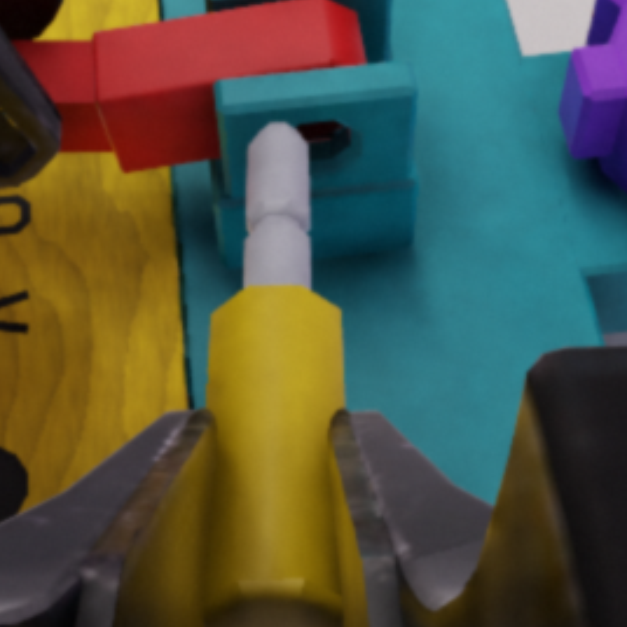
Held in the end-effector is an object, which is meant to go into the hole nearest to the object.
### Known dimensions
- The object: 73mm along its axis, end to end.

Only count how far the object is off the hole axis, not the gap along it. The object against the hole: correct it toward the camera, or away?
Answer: away
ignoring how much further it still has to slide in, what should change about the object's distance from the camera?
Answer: make it farther
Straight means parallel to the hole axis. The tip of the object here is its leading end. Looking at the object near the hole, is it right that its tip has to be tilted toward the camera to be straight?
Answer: Yes
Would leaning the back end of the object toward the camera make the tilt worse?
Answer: Yes
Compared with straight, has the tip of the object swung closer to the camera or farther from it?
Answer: farther
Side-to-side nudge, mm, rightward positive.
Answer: 5.4 mm
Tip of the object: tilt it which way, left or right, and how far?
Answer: 4° to the left
